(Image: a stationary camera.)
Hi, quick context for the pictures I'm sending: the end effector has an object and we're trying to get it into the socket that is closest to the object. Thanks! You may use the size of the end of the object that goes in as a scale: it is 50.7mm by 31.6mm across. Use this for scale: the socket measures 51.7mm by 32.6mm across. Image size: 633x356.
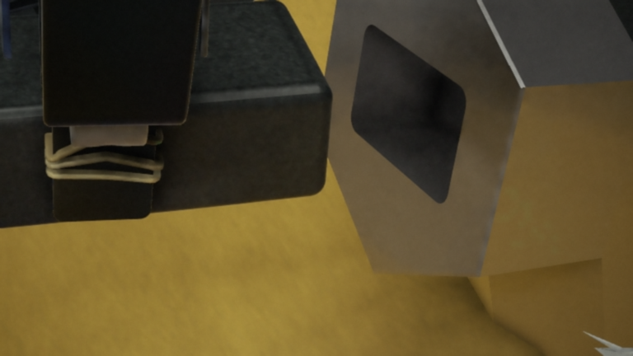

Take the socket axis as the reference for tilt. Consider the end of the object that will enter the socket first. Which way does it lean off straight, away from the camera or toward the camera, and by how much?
Toward the camera, 13°
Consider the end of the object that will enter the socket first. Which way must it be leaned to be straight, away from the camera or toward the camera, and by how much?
Away from the camera, 13°
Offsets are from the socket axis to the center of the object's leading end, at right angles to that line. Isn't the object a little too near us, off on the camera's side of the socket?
Yes
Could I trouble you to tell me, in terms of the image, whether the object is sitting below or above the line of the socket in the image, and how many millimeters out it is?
Above, 6.2 mm
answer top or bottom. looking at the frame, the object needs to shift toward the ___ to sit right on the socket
bottom
